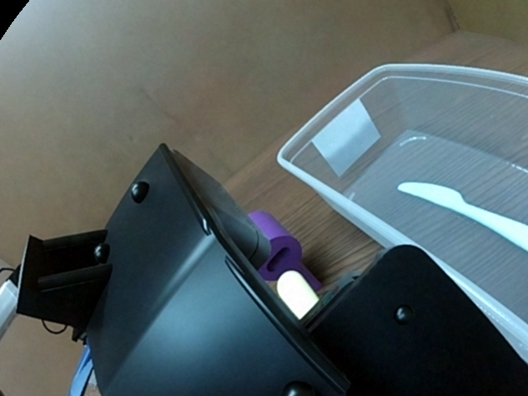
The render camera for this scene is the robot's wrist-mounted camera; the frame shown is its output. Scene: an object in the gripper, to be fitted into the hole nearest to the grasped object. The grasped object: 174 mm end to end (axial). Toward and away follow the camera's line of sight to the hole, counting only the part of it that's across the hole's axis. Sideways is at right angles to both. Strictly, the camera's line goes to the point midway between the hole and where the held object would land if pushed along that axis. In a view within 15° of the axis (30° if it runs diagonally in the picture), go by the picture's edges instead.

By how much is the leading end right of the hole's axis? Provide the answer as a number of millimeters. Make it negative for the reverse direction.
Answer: -5

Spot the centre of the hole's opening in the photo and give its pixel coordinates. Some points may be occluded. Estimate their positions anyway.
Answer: x=278, y=259

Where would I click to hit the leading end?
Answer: x=283, y=276

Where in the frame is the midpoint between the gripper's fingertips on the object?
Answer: x=339, y=345

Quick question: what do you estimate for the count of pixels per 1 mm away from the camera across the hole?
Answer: 0.9

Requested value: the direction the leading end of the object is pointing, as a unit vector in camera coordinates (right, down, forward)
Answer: [-0.52, -0.45, 0.73]

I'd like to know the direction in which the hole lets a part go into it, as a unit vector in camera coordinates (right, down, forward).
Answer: [-0.50, -0.44, 0.74]

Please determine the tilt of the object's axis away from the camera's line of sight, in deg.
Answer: 46.0°

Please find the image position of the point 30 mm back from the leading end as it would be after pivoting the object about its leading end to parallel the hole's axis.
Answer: x=301, y=300

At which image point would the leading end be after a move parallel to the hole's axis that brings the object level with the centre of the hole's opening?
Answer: x=272, y=262
